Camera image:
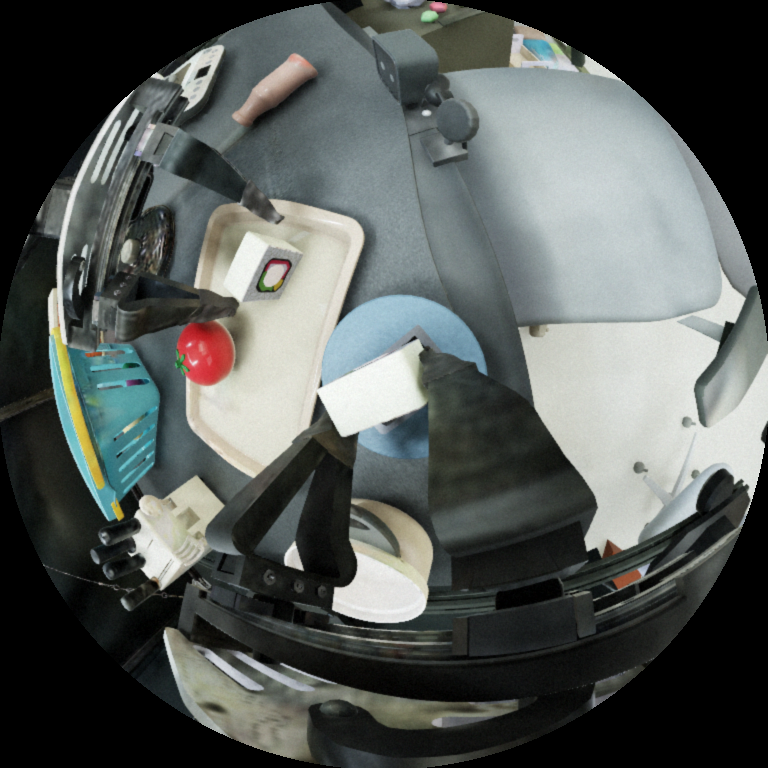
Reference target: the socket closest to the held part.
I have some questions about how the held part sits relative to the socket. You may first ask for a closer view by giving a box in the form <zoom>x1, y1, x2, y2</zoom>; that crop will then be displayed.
<zoom>300, 250, 500, 450</zoom>
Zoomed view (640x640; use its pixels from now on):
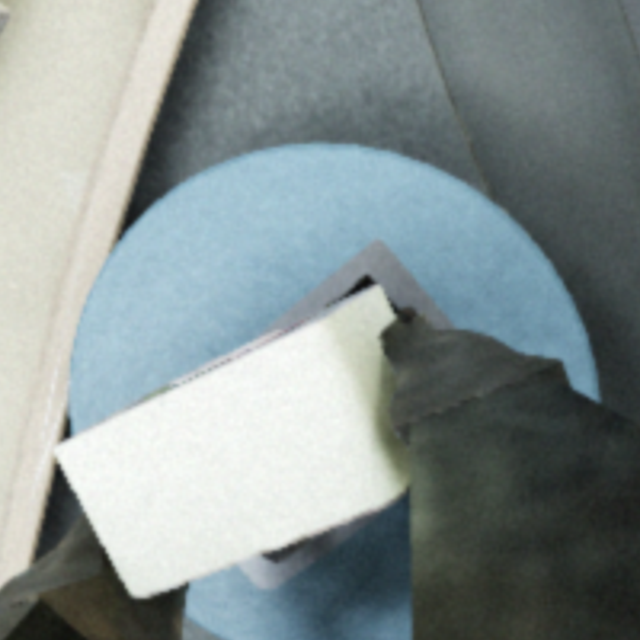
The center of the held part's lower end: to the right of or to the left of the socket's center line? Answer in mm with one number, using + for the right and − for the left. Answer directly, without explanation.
-1.3
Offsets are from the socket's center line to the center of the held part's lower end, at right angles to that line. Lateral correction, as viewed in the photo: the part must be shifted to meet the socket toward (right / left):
Right
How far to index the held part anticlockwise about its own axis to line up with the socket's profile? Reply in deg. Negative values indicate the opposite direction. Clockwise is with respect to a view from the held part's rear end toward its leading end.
15
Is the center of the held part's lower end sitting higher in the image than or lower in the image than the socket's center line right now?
Higher
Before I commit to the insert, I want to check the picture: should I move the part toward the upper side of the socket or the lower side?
Move it toward the lower side in the picture.
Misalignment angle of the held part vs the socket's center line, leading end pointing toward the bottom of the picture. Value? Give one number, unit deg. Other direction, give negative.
0
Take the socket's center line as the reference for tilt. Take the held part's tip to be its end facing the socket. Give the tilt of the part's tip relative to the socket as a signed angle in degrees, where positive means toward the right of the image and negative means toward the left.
+3°
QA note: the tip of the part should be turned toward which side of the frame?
Left
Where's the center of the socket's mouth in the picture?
(317, 428)
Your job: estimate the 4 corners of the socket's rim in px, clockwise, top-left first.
(165, 442), (364, 269), (483, 412), (274, 568)
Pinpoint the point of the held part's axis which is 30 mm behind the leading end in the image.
(227, 463)
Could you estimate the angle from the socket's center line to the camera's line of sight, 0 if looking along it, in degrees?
20°
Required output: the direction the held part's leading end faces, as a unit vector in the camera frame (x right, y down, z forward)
[0.30, -0.27, 0.91]
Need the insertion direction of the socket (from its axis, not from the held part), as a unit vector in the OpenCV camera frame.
[0.26, -0.27, 0.93]
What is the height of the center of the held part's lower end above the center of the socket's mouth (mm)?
6.4 mm
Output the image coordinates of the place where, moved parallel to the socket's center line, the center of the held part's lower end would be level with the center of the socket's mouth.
(309, 389)
